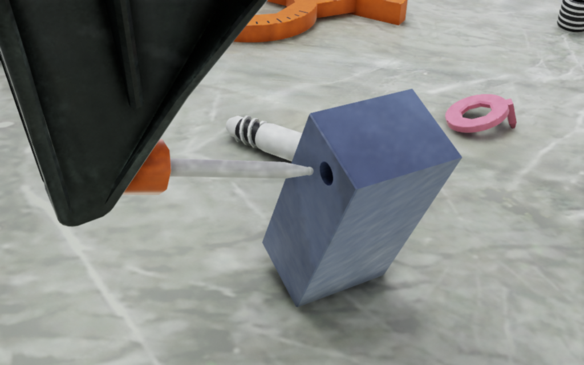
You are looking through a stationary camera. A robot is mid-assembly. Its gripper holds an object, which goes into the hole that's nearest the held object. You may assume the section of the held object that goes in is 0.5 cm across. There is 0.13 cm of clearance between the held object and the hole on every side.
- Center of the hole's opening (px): (326, 173)
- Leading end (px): (312, 171)
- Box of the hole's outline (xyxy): [319, 161, 333, 185]
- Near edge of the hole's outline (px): (332, 172)
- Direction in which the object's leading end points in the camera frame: [0.86, 0.01, 0.51]
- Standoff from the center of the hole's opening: 4.1 mm
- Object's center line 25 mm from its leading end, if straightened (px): (239, 191)
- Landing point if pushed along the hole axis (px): (324, 167)
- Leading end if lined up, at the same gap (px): (314, 176)

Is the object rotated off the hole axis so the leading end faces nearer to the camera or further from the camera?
Further

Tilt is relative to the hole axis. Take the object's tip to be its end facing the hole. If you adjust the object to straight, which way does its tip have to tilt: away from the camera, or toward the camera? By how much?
Toward the camera, 6 degrees

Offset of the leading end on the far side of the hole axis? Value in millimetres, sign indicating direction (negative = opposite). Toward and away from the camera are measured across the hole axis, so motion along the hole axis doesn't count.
0.2

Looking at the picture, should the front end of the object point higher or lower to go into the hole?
higher

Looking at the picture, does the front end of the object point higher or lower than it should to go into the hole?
lower
